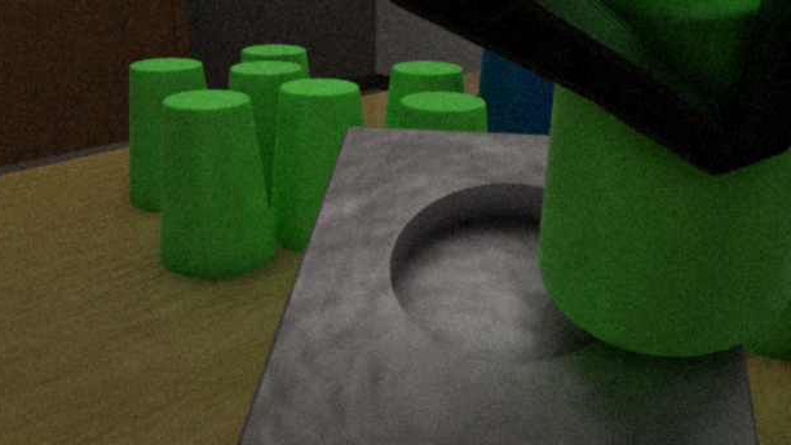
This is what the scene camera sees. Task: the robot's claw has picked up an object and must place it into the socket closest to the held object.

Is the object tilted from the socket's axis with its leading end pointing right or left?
right
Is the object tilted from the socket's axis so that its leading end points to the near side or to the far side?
far side
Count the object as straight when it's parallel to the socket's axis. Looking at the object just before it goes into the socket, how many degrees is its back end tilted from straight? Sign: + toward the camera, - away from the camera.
+5°
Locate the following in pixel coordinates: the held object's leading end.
(661, 252)
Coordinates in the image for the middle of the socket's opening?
(508, 263)
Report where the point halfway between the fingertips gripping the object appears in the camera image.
(706, 56)
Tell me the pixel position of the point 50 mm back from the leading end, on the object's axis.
(678, 100)
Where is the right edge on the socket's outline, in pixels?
(632, 282)
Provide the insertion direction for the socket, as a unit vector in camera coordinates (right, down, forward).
[0.09, 0.70, 0.71]
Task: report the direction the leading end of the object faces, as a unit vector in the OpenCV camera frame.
[0.20, 0.64, 0.74]
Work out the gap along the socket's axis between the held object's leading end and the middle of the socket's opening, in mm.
9.6 mm
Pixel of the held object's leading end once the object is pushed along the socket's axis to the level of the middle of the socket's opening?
(654, 277)
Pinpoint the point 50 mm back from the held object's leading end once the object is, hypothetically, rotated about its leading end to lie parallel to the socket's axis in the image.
(703, 88)
